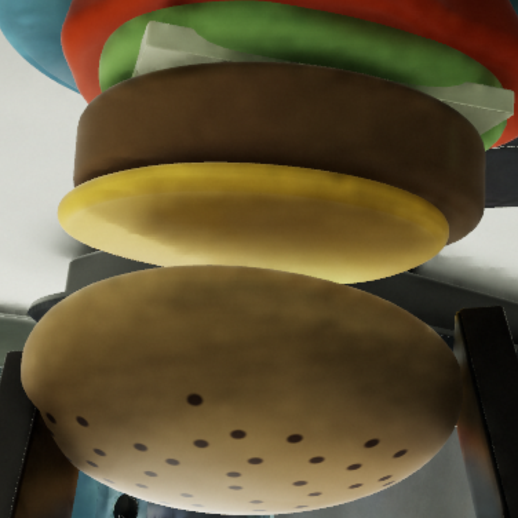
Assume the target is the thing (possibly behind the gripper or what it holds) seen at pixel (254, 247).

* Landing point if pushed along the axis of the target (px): x=254, y=247
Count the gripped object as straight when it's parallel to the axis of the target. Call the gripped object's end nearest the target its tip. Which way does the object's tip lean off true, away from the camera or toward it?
Away
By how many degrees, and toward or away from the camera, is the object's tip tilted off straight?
19 degrees, away from the camera.
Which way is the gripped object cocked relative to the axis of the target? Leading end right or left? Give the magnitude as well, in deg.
Left, 1 degree
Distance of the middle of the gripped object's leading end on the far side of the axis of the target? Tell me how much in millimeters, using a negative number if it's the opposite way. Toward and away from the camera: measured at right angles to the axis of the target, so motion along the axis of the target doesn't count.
-0.6
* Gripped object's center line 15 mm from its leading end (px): x=238, y=448
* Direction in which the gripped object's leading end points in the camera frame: [0.06, -0.85, 0.52]
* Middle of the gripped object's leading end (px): x=245, y=360
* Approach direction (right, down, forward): [0.08, -0.97, 0.21]
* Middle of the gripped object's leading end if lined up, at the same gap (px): x=245, y=360
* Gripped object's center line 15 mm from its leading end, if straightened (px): x=237, y=454
